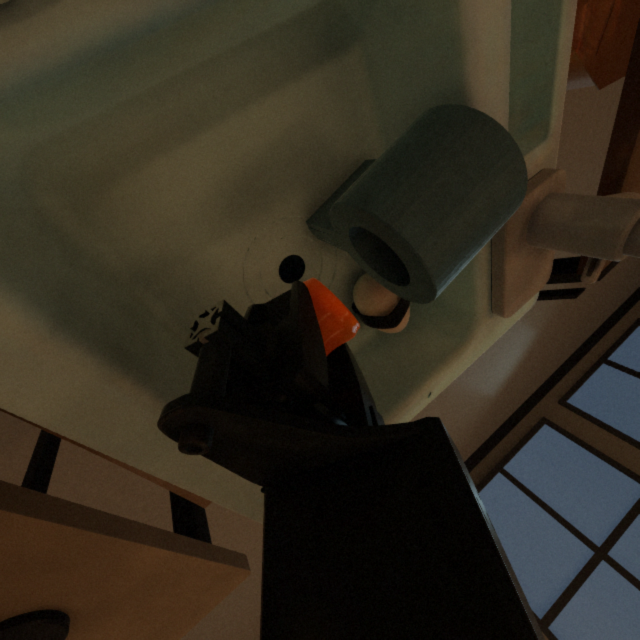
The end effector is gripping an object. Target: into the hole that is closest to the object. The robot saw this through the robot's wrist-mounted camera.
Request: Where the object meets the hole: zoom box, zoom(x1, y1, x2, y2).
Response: zoom(270, 200, 430, 360)
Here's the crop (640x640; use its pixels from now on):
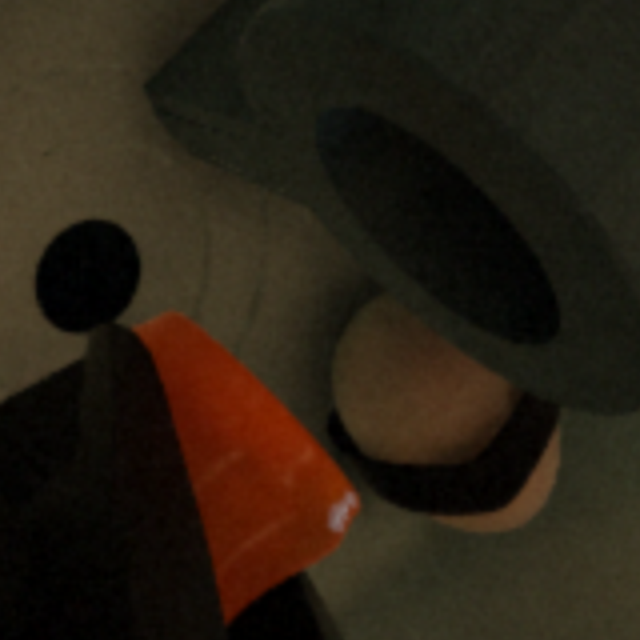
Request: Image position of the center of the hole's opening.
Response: (433, 232)
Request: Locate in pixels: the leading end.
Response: (271, 402)
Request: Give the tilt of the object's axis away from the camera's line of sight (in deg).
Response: 85 deg
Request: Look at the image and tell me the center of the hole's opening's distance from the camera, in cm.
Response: 12.7 cm
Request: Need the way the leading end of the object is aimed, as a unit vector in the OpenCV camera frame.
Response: [0.71, -0.70, 0.00]
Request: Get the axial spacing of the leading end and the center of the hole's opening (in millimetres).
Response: 25.2 mm
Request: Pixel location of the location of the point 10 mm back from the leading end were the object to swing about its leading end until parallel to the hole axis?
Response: (208, 470)
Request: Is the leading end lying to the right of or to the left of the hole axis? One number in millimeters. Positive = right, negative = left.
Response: -0.1
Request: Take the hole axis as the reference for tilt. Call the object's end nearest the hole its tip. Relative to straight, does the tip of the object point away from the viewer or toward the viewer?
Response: toward
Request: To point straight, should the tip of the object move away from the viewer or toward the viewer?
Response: away
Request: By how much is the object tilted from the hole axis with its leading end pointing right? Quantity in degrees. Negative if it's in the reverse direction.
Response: 2
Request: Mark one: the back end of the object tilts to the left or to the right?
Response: left
